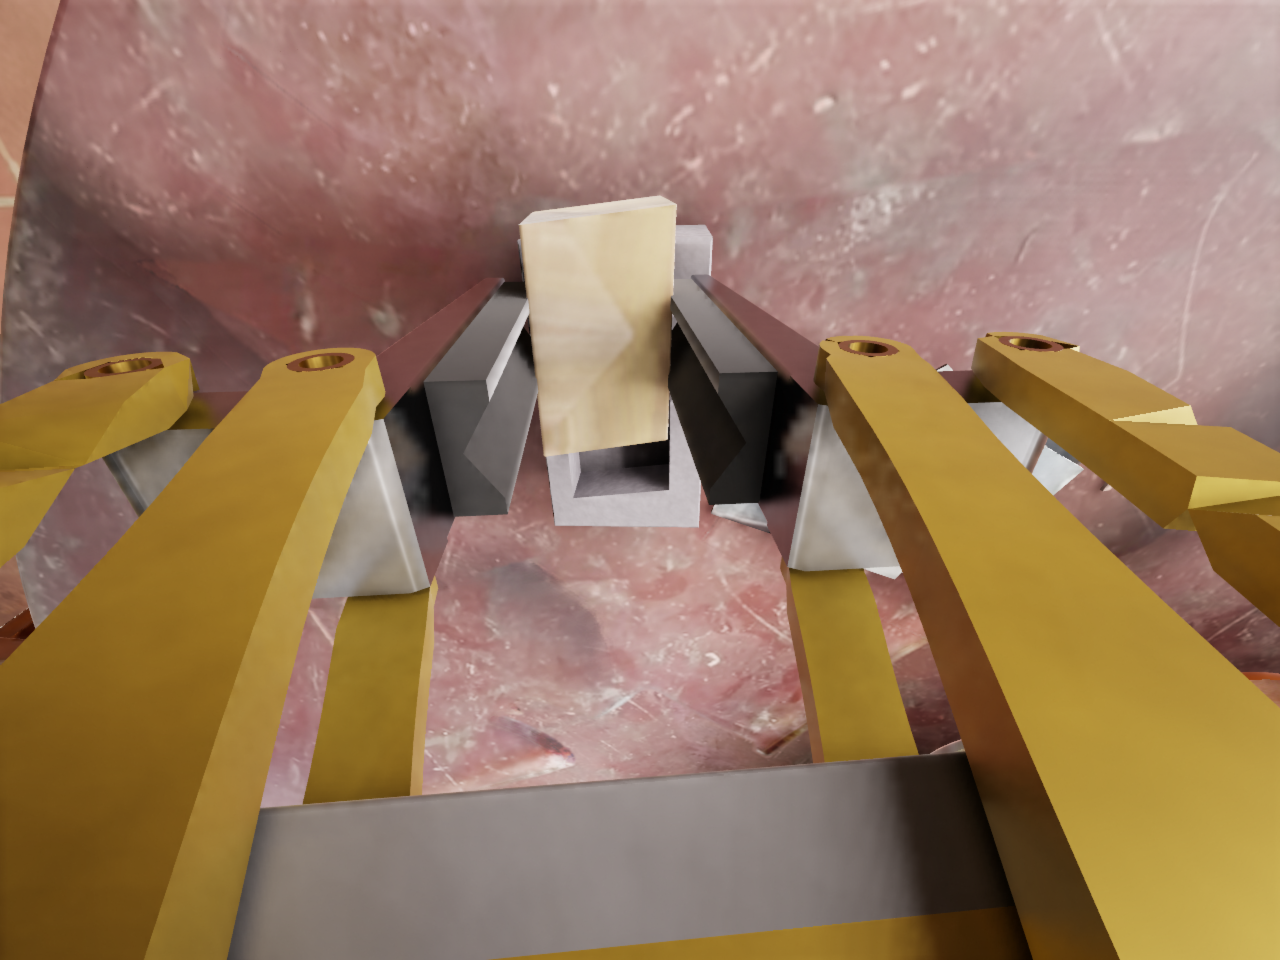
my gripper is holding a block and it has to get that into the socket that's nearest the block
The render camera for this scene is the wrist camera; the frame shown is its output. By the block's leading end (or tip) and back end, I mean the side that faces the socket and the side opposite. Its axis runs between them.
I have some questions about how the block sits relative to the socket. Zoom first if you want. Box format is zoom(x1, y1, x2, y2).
zoom(230, 0, 910, 680)
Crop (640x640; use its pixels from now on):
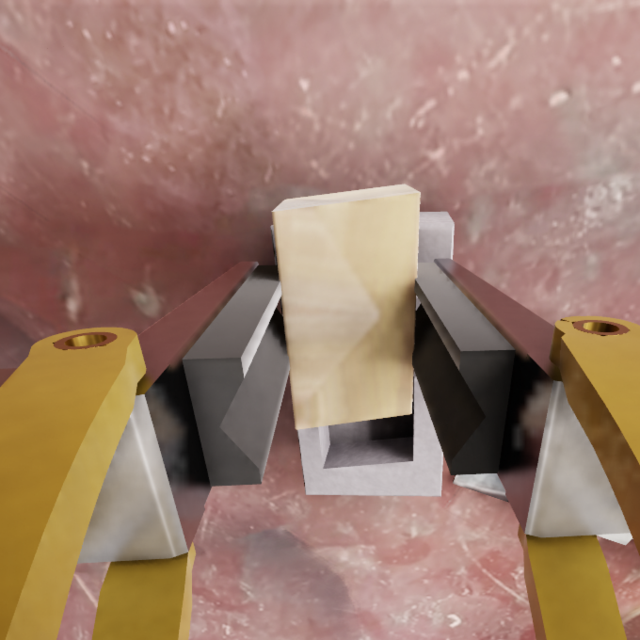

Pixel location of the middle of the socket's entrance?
x=364, y=396

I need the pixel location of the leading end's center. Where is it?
x=348, y=293

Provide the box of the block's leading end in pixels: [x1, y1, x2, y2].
[286, 183, 404, 384]

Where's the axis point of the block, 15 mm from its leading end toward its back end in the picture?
x=349, y=309

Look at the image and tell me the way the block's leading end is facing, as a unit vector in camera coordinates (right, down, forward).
[-0.08, -0.53, 0.85]

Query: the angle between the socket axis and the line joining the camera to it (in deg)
25

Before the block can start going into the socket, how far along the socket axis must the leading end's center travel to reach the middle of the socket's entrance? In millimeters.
2.7 mm

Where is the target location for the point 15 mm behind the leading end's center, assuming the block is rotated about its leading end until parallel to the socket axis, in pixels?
x=341, y=308

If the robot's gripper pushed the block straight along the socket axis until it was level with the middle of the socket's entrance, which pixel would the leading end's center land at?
x=349, y=291

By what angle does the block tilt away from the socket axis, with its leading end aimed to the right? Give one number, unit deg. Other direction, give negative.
-7

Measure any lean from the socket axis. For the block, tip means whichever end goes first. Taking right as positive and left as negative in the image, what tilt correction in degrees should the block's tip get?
7°

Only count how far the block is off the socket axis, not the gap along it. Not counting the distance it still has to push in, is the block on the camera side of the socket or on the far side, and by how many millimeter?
On the camera side, 29.7 mm.

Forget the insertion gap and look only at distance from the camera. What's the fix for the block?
Move it away from the camera.

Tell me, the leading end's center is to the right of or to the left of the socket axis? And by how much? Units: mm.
13.3 mm left

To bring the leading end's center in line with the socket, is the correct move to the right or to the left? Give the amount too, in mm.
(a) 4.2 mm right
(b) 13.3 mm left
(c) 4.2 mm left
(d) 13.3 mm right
d

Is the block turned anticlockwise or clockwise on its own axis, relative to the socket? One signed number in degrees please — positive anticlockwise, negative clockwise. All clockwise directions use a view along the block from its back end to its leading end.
-1

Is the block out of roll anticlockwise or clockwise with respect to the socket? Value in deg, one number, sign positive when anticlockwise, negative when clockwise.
-1
